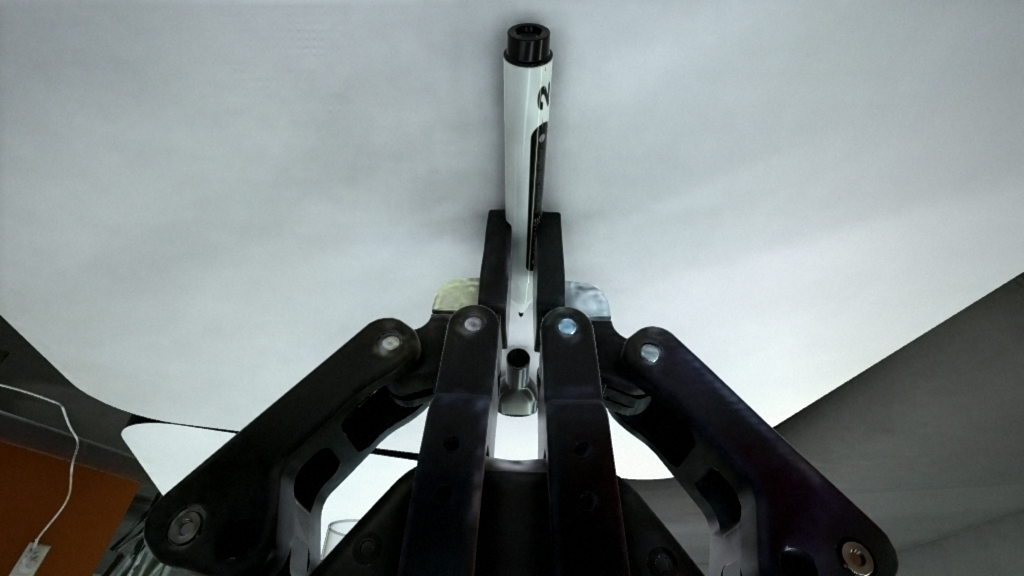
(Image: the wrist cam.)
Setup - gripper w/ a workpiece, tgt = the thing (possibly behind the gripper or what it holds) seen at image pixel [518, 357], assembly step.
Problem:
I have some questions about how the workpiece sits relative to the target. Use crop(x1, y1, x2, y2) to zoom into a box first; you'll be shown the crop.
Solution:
crop(460, 240, 600, 380)
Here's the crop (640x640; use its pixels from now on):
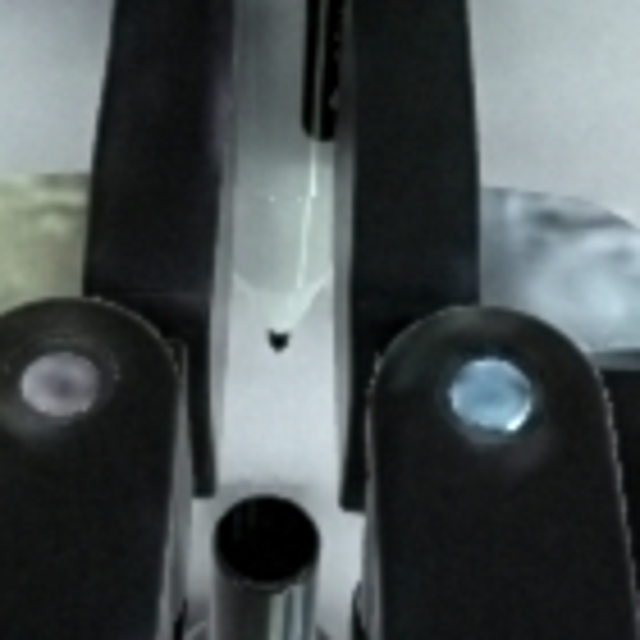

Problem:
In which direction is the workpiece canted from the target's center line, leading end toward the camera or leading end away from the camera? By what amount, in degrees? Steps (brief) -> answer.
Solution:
Leading end at (278, 355)
30 mm back along its center line: (285, 105)
If it were straight, that would be at (290, 102)
The difference has a component of 3.5 px toward the camera
At about 10.2 px/mm, that's 3.5 / 10.2 = 0.3 mm
Its rear end leans asin(0.3 / 30) = 1° that way, so its leading end points away from the camera
So: away, 1 deg

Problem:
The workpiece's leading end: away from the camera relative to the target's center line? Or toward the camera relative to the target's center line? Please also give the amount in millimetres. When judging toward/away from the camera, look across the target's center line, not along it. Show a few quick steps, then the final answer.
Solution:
Leading end at (278, 355), target at (266, 539)
Gap along the axis ≈ 25.2 mm
Pushed straight in, it lands at (270, 521)
Its miss has a component of 18.2 px away from the camera
Scale that way ≈ 9.44 px/mm
Offset = 18.2 / 9.44 = 1.9 mm
So: away, 1.9 mm

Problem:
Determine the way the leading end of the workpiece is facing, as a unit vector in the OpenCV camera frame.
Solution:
[0.00, 0.64, 0.77]

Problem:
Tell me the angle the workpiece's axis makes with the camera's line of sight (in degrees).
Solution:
36 deg

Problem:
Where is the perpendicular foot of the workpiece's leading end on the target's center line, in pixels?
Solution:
(274, 374)
